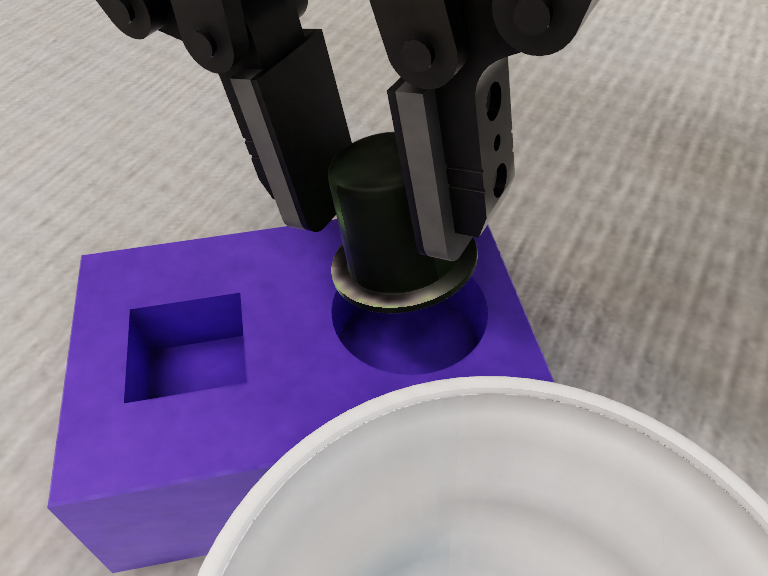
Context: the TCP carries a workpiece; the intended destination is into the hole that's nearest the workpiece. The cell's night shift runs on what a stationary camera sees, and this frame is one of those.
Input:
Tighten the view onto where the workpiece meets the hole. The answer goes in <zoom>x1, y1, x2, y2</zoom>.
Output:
<zoom>210, 20, 620, 430</zoom>
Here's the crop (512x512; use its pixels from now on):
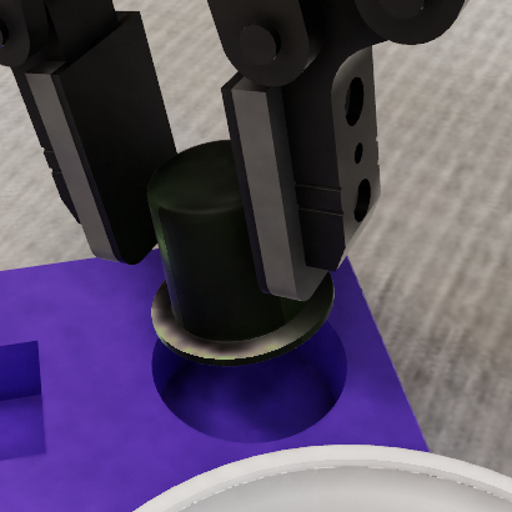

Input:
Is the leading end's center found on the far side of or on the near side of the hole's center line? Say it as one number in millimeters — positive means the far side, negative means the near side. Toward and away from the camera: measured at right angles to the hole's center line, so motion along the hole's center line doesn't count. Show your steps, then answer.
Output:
Leading end at (242, 302), hole at (249, 360)
Gap along the axis ≈ 8.2 mm
Pushed straight in, it lands at (242, 331)
Its miss has a component of 29.2 px to the far side
Scale that way ≈ 4.02 px/mm
Offset = 29.2 / 4.02 = 7.3 mm
Final answer: 7.3

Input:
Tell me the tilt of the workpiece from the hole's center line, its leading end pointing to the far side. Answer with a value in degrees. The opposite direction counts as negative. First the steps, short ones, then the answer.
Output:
Leading end at (242, 302)
20 mm back along its center line: (223, 214)
If it were straight, that would be at (244, 223)
The difference has a component of 10.0 px to the far side
At about 3.96 px/mm, that's 10.0 / 3.96 = 2.5 mm
Its top leans asin(2.5 / 20) = 7° that way, so its leading end points to the near side
Final answer: -7

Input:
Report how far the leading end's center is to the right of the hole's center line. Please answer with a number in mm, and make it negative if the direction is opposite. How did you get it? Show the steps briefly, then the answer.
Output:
Leading end at (242, 302), hole at (249, 360)
Gap along the axis ≈ 8.2 mm
Pushed straight in, it lands at (242, 331)
Its miss has a component of 7.7 px left
Scale that way ≈ 5.21 px/mm
Offset = 7.7 / 5.21 = 1.5 mm
Final answer: -1.5
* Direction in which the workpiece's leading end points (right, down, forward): [0.18, 0.73, 0.66]
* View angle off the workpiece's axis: 51 degrees
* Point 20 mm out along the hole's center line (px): (251, 287)
